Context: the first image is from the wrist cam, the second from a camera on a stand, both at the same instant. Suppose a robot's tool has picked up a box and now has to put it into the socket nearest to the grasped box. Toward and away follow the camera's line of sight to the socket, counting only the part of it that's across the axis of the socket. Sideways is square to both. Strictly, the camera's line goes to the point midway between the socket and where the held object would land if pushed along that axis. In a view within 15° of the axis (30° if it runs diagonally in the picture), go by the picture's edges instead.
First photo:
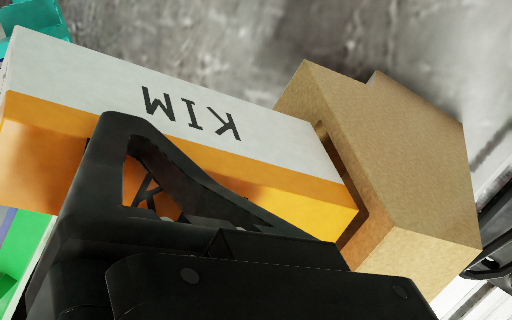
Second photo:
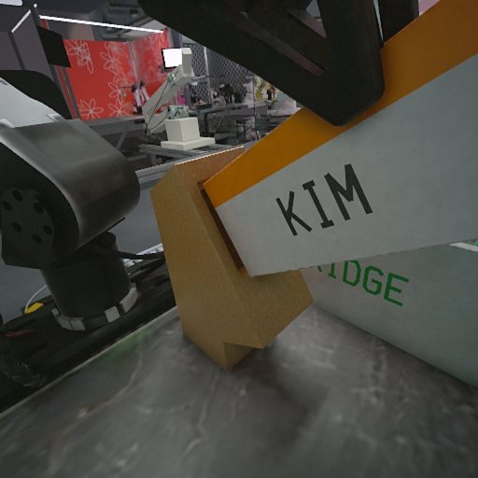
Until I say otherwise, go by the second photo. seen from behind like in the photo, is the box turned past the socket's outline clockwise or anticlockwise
anticlockwise

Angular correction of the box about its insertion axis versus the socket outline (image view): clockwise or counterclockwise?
clockwise

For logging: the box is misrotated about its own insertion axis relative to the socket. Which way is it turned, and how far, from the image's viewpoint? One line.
counterclockwise 2 degrees

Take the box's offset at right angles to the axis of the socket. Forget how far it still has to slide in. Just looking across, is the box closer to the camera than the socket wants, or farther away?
farther away

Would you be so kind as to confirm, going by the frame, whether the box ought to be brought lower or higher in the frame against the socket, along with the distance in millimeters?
Higher, 1.2 mm
